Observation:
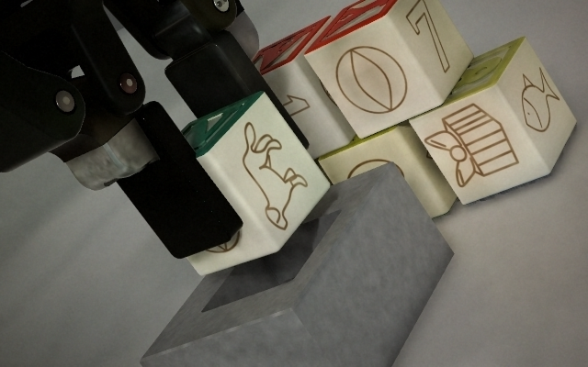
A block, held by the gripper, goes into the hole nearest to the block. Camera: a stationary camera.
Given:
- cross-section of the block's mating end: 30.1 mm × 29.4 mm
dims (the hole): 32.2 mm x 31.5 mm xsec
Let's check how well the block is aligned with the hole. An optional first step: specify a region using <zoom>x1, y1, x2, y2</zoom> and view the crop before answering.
<zoom>100, 70, 380, 350</zoom>
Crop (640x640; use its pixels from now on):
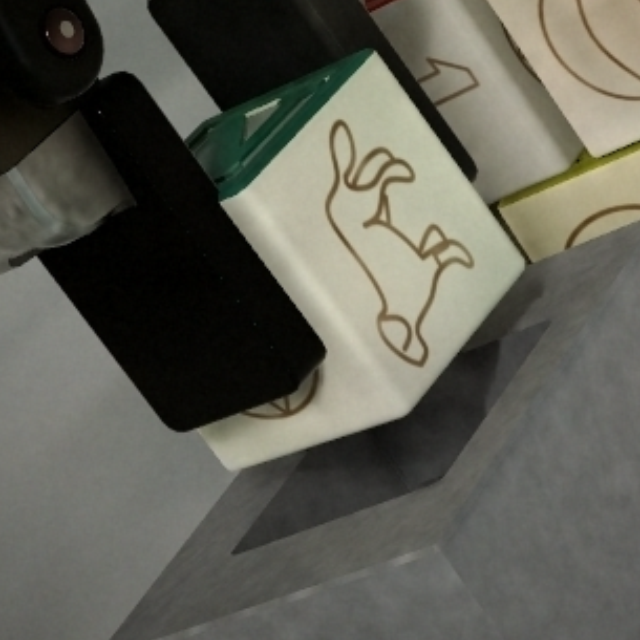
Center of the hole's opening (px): [392, 436]
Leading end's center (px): [380, 370]
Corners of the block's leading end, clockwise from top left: [354, 327], [534, 263], [409, 418], [226, 478]
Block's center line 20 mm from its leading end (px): [278, 228]
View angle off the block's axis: 74 deg
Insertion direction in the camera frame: [0.55, 0.79, 0.26]
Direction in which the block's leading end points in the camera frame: [0.55, 0.79, 0.27]
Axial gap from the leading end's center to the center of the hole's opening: 5.3 mm
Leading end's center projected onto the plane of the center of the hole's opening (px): [406, 407]
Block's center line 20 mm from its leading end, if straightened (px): [279, 228]
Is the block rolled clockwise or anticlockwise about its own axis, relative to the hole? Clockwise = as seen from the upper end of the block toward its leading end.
Clockwise
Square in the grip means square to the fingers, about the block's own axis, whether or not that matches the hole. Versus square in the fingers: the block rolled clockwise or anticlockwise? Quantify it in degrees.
0 deg
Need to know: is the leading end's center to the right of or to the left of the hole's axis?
Right
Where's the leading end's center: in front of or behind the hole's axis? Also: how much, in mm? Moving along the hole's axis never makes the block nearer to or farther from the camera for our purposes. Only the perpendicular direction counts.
5.6 mm behind
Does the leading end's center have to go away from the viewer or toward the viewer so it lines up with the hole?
Toward
